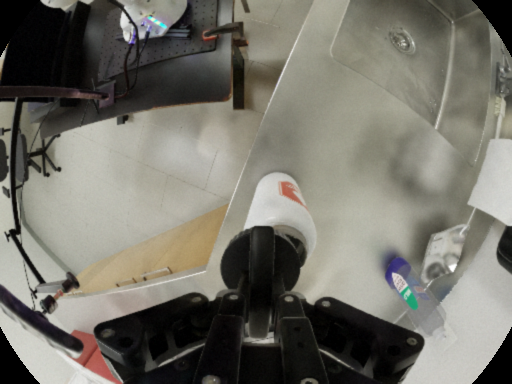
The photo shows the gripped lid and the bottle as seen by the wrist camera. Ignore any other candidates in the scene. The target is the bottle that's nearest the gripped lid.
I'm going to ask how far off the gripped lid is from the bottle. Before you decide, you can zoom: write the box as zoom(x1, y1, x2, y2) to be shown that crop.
zoom(160, 170, 360, 370)
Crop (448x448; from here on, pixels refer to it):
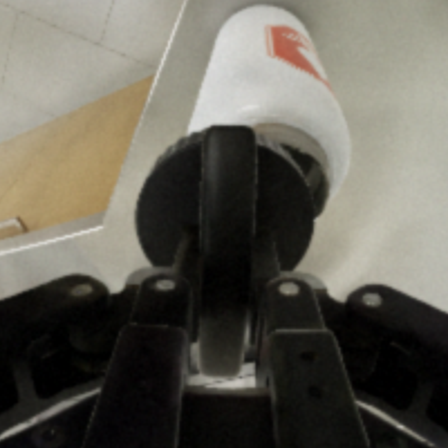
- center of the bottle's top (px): [269, 195]
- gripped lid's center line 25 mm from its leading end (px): [225, 230]
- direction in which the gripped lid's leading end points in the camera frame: [0.01, -0.03, 1.00]
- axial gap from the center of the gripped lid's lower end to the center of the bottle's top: 0.0211 m
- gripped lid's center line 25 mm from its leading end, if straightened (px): [220, 244]
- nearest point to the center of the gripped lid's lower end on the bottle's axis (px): [270, 223]
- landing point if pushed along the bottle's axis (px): [228, 178]
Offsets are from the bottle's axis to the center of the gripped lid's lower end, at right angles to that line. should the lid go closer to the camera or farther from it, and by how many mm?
farther from the camera, 8.9 mm
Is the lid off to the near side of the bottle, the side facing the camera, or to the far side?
near
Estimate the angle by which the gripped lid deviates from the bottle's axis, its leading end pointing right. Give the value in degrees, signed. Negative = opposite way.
-4
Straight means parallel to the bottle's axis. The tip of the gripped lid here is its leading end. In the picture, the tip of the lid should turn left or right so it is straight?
right
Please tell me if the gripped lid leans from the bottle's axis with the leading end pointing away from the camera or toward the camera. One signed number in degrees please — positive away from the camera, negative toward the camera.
15
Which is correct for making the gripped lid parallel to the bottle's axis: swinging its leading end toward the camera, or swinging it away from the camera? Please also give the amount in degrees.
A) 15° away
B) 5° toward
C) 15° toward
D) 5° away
C
